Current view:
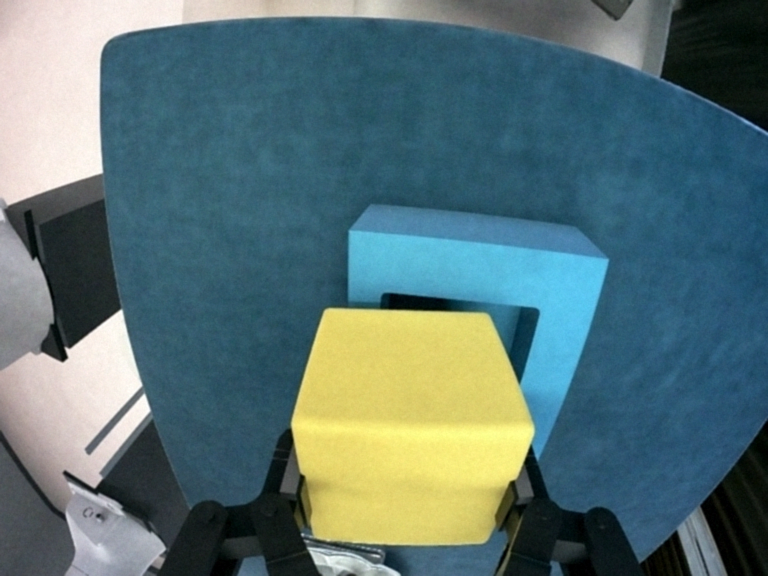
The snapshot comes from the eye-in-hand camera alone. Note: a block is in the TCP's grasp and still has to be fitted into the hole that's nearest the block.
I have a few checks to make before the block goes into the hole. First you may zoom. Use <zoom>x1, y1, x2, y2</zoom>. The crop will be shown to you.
<zoom>150, 106, 620, 576</zoom>
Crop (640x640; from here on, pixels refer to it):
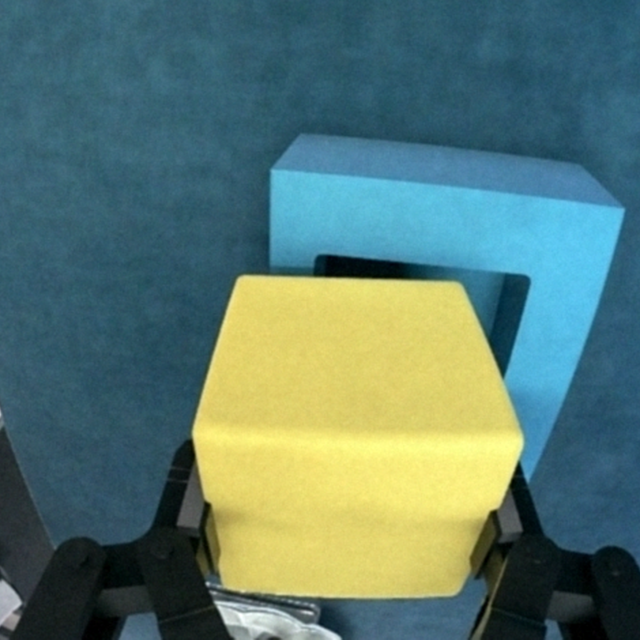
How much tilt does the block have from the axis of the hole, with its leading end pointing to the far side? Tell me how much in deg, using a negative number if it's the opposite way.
-0.2
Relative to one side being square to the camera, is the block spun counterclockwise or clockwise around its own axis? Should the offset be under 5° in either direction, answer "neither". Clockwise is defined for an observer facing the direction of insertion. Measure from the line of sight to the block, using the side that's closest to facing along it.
neither
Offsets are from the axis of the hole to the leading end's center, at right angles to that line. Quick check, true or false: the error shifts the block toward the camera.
False
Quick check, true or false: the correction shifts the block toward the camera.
True
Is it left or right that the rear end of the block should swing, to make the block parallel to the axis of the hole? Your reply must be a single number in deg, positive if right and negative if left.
-6.9
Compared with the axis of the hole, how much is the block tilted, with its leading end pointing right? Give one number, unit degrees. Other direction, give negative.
-6.9
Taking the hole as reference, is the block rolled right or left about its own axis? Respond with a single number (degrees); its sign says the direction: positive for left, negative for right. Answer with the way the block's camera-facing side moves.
+1.4
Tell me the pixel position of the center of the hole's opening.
(410, 353)
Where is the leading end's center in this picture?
(344, 366)
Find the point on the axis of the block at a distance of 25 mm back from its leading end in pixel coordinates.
(345, 416)
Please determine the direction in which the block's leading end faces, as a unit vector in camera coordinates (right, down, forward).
[0.03, -0.43, 0.90]
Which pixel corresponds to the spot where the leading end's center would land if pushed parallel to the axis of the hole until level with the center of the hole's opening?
(347, 350)
